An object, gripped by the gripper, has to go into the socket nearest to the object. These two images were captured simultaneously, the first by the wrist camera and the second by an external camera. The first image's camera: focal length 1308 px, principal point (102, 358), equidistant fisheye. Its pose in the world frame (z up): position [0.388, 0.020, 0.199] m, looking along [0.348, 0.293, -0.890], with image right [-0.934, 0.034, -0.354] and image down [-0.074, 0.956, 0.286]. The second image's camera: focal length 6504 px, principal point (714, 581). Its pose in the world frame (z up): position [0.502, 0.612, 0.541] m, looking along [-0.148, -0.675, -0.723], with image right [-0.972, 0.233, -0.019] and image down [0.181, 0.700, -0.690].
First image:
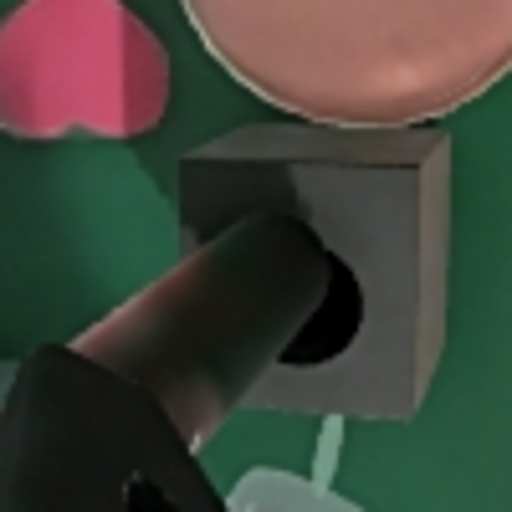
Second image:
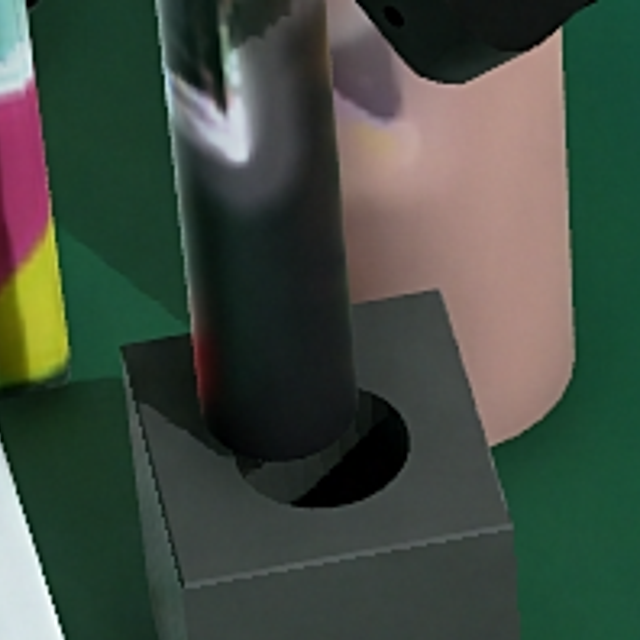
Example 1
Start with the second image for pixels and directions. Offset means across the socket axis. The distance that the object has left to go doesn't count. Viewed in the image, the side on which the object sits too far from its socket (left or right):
Left
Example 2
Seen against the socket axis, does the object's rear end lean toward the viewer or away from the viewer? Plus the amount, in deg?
0.1° away
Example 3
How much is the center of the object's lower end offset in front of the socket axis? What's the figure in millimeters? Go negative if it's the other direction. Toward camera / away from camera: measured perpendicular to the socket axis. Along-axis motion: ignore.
-5.6
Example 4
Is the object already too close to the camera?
No
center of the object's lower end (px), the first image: (274, 267)
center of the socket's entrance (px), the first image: (299, 304)
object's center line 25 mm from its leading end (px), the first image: (233, 306)
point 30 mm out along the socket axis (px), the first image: (252, 358)
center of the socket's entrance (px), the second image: (321, 445)
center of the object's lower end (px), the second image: (280, 409)
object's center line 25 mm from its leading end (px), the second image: (265, 255)
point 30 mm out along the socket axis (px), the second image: (305, 260)
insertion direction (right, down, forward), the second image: [0.02, 0.69, 0.72]
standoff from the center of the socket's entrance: 1.1 mm
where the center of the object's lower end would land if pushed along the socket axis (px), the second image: (280, 415)
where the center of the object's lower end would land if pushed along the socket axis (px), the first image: (276, 266)
